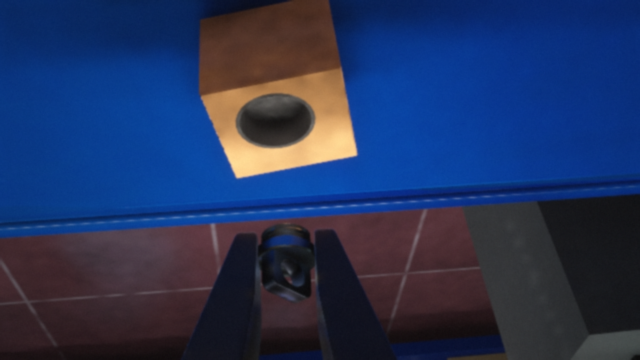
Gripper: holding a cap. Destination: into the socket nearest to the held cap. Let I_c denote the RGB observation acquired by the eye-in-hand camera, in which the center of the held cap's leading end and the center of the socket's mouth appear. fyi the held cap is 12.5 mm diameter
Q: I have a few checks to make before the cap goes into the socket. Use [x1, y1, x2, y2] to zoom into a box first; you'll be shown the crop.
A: [120, 10, 430, 320]
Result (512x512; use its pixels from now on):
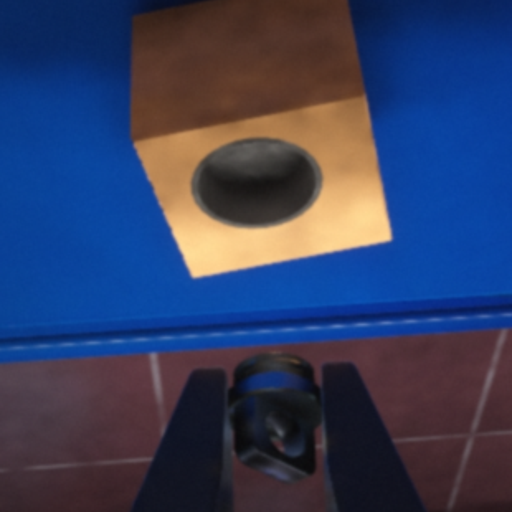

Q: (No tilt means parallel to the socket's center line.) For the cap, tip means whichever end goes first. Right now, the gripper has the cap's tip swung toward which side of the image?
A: Right

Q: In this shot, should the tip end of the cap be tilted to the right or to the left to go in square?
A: It should be tilted to the left.

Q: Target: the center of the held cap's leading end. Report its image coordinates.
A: (274, 373)

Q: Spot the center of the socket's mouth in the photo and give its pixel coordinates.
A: (257, 185)

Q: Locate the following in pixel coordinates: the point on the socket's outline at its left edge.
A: (197, 190)

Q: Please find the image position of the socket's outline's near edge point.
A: (253, 142)

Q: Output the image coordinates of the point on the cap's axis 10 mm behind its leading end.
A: (275, 443)

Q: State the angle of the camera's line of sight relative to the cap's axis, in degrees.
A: 57°

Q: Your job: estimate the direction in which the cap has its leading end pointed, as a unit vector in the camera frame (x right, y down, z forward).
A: [-0.05, -0.79, 0.61]

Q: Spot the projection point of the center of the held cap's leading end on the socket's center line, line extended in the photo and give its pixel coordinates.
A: (273, 364)
